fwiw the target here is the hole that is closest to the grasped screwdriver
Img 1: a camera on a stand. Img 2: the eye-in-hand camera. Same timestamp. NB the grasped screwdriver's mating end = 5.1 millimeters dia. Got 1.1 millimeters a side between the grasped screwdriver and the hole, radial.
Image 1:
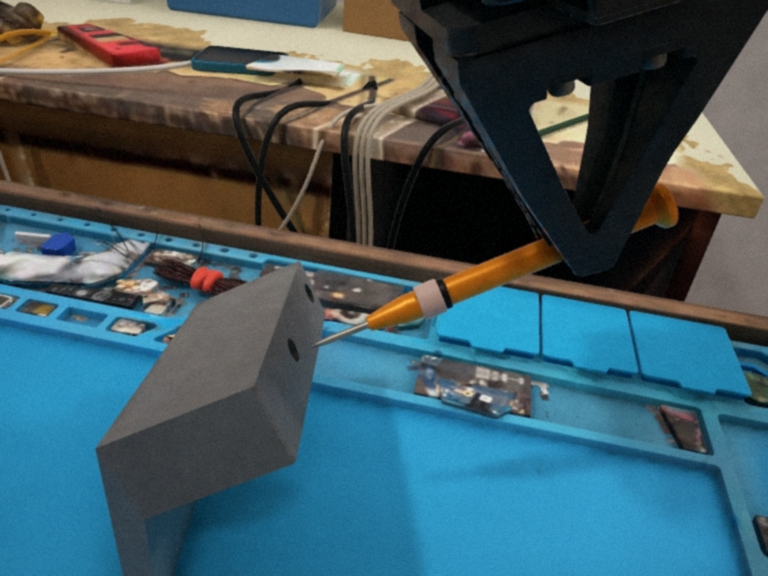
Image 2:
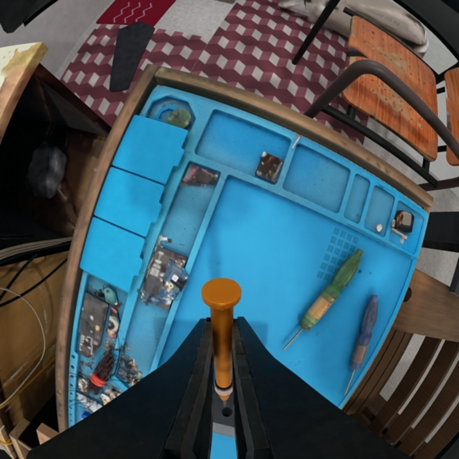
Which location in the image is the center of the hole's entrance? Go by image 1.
(293, 350)
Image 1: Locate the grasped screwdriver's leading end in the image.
(312, 346)
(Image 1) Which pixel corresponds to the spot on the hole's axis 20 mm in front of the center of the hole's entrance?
(356, 325)
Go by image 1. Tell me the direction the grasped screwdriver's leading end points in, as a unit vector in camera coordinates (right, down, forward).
[-0.93, 0.38, 0.04]
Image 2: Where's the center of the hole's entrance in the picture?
(227, 411)
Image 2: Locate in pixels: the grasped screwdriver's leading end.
(224, 406)
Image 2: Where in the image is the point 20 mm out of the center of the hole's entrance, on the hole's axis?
(229, 404)
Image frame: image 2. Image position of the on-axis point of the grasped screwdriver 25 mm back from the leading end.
(224, 393)
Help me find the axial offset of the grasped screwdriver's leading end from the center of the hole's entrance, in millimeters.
4.7
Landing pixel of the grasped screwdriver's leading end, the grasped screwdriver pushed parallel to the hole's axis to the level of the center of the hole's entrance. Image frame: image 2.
(224, 408)
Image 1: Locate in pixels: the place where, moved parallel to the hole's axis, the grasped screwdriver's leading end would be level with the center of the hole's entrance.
(297, 352)
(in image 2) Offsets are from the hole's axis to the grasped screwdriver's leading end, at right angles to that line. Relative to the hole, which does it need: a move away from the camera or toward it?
toward
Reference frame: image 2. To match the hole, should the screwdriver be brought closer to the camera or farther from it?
Closer
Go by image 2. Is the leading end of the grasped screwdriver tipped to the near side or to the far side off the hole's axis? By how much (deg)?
2° to the near side
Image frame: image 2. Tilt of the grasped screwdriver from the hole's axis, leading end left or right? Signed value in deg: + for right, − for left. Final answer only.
5
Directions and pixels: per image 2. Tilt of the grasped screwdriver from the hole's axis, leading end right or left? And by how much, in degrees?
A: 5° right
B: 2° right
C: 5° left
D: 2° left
A
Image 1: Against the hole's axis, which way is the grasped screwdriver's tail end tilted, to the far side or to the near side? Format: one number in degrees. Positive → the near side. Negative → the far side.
-6
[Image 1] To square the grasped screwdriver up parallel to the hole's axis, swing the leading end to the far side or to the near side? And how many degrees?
6° to the far side
